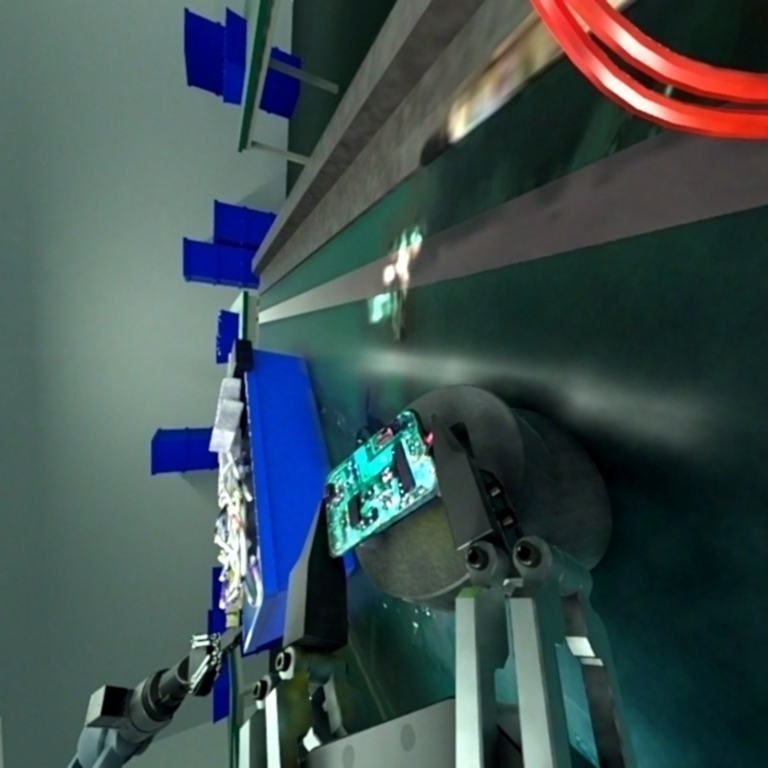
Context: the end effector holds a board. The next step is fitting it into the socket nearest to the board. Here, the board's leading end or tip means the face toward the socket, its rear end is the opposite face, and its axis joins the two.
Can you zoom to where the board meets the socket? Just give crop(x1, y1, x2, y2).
crop(240, 280, 560, 600)
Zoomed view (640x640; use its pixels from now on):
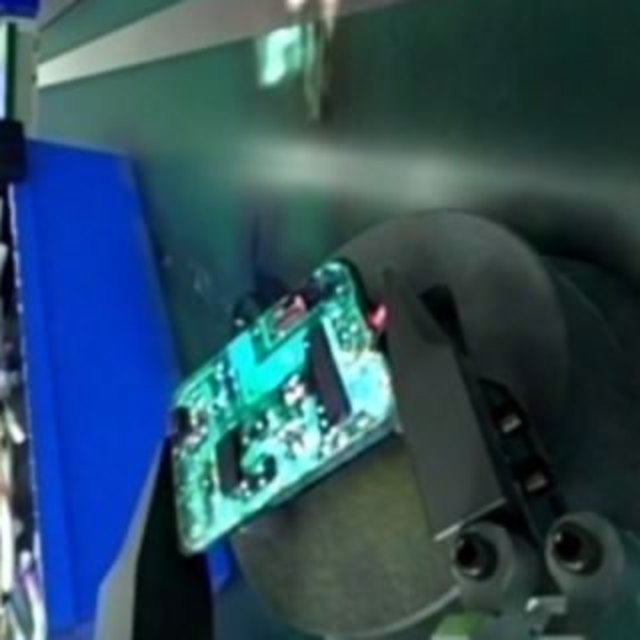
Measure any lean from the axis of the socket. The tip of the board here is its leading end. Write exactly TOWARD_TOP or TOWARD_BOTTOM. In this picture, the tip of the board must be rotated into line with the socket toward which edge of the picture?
TOWARD_BOTTOM
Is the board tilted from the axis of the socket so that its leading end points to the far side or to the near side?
Far side
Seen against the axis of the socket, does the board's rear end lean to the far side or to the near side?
Near side
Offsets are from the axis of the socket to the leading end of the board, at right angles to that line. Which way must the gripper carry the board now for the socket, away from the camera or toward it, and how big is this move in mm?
Away from the camera, 1.9 mm.
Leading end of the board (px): [331, 432]
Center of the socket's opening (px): [364, 390]
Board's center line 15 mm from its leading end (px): [286, 414]
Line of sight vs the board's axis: 44.3 degrees
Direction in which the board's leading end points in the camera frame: [0.69, 0.45, 0.57]
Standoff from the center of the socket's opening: 5.0 mm
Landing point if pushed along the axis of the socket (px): [345, 440]
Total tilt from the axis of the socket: 7.0 degrees
